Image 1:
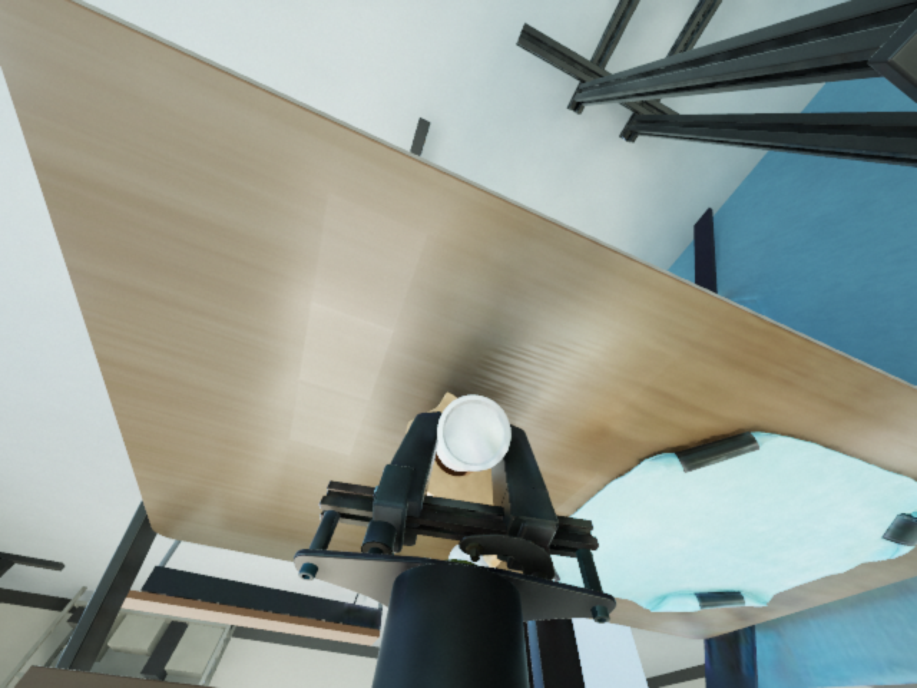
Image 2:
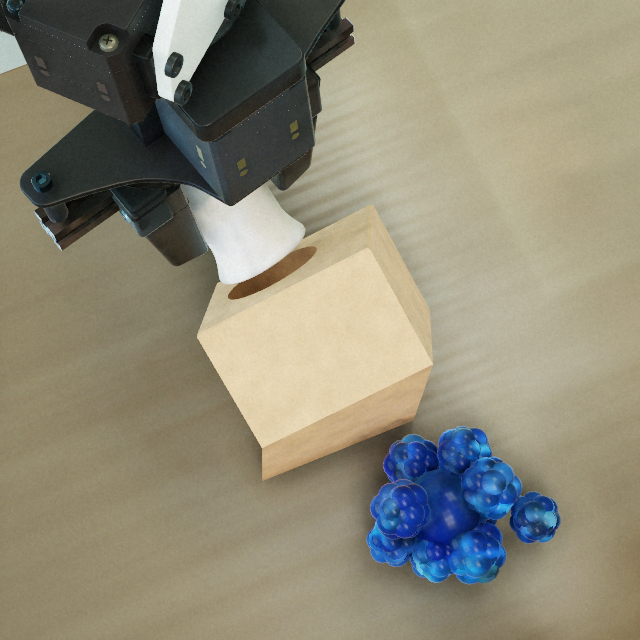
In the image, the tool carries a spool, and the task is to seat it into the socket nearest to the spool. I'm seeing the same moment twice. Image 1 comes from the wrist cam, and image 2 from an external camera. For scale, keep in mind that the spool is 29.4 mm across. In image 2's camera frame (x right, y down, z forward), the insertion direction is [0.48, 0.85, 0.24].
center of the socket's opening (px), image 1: (458, 447)
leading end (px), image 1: (462, 442)
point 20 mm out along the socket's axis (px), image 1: (465, 441)
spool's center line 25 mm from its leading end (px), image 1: (467, 438)
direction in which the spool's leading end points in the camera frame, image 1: [-0.08, 0.37, 0.93]
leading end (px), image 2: (263, 255)
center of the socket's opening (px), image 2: (272, 272)
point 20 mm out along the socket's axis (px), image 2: (239, 214)
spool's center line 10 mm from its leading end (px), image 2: (245, 228)
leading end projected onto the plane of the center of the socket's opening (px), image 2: (272, 271)
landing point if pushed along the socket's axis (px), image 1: (460, 444)

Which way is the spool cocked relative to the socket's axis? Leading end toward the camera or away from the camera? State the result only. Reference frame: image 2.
away

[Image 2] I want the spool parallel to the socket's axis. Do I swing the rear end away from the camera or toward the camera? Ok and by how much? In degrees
away, 5 degrees

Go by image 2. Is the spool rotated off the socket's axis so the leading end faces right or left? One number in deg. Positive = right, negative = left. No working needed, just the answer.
3

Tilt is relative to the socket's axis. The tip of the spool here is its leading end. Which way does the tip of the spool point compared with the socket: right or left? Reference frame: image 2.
Right

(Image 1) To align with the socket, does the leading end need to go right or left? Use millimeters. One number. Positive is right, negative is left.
-1
